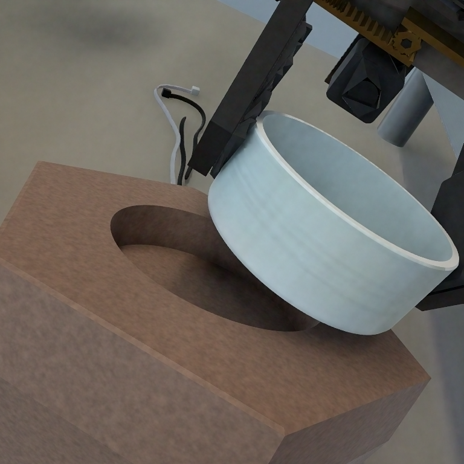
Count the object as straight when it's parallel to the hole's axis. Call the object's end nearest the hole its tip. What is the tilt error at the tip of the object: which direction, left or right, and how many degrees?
Left, 9°
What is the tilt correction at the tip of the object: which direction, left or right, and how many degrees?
Right, 9°
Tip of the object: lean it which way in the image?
Right
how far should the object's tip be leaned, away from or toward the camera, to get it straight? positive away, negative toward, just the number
-8°
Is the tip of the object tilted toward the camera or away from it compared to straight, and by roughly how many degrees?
Away from the camera, 8°
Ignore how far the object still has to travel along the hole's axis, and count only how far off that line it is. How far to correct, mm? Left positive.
21.2 mm
